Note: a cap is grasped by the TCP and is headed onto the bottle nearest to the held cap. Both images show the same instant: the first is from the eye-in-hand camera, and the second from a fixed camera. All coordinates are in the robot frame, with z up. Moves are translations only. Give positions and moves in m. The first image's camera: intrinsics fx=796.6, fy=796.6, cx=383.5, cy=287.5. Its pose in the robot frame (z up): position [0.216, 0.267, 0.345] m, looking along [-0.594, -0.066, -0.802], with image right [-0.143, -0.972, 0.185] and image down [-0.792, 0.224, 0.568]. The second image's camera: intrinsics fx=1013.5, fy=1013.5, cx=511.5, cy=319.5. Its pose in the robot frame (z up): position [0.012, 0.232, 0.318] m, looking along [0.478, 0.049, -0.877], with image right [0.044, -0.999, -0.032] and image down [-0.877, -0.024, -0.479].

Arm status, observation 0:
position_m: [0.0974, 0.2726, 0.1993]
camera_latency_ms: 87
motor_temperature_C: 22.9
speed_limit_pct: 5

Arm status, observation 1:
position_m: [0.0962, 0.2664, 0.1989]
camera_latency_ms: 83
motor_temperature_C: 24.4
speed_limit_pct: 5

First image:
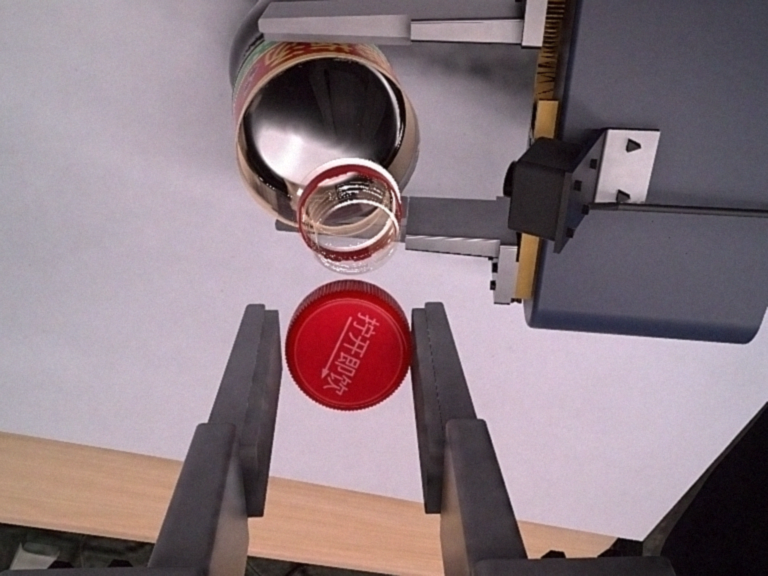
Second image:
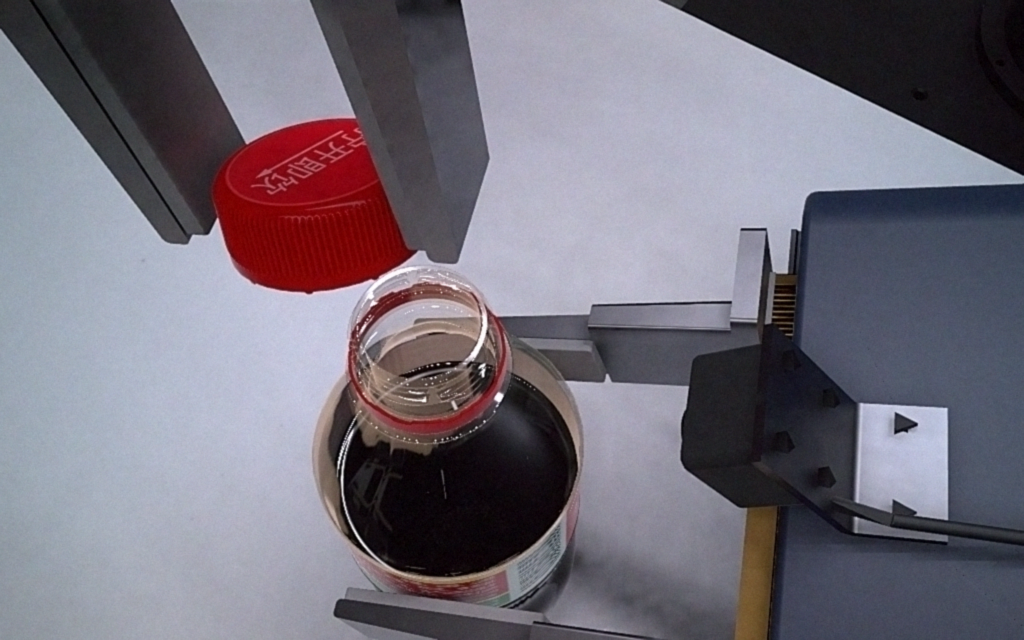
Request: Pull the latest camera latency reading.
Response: 83 ms

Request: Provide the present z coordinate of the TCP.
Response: 0.1989 m
